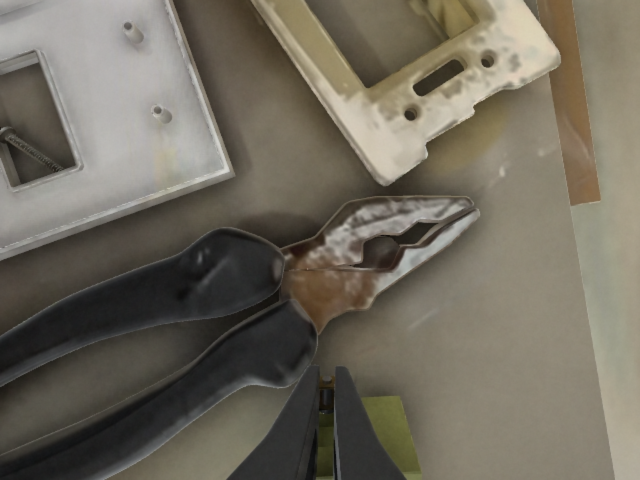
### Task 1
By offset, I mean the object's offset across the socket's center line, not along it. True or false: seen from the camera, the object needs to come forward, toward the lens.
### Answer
False
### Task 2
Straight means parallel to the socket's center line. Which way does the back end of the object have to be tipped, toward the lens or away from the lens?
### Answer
Toward the lens
